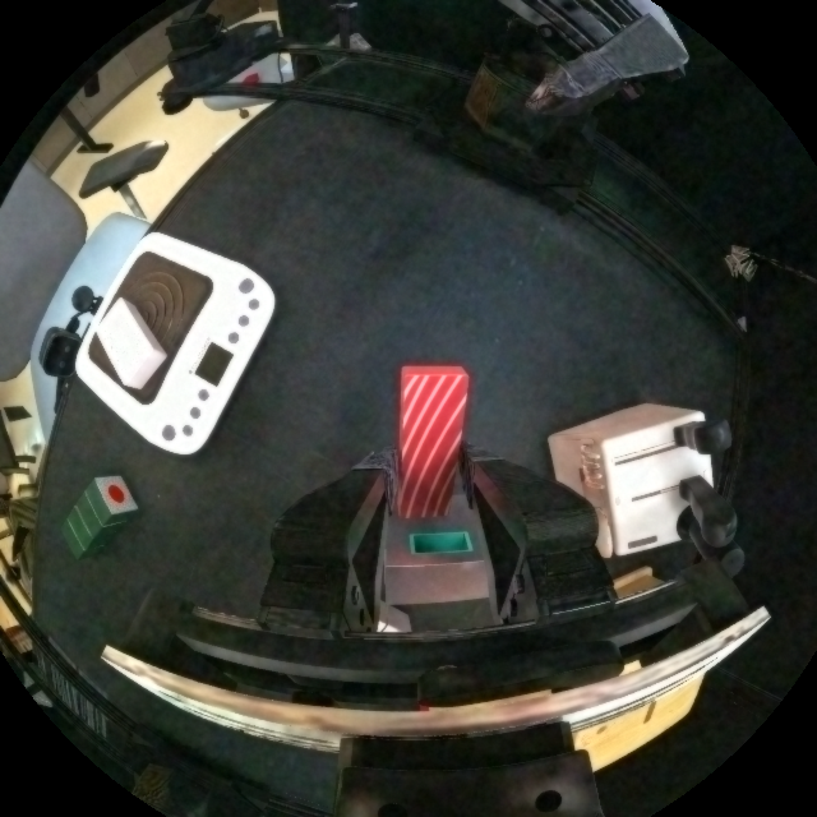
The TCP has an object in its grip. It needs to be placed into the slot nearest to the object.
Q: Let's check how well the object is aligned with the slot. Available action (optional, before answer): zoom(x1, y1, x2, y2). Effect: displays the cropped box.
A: zoom(260, 330, 540, 610)
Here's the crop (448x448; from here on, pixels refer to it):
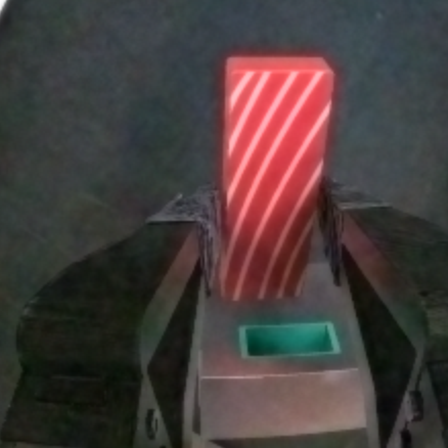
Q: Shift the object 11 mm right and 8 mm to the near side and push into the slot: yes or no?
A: No. Tilt the object's rear end 3° to the far side, pivoting on its leading end. Turn it 2° clockwise, as seen from its rear end. Then make that move, and slide it straight in.
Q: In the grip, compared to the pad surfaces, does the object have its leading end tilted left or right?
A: Left
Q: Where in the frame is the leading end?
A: (260, 288)
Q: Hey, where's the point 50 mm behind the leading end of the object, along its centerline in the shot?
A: (272, 153)
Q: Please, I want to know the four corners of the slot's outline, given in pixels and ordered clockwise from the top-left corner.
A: (245, 328), (326, 324), (334, 351), (248, 356)
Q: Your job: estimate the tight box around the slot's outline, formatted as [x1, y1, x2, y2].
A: [245, 324, 334, 356]
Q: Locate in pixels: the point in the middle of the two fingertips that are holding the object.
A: (269, 192)
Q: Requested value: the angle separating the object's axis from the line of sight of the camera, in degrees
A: 45°
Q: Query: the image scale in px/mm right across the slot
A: 3.1
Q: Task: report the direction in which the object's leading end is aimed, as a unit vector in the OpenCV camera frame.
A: [-0.04, 0.89, 0.46]
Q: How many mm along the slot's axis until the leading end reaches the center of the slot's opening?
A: 14 mm
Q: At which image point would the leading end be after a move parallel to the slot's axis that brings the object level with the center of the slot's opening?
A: (257, 318)
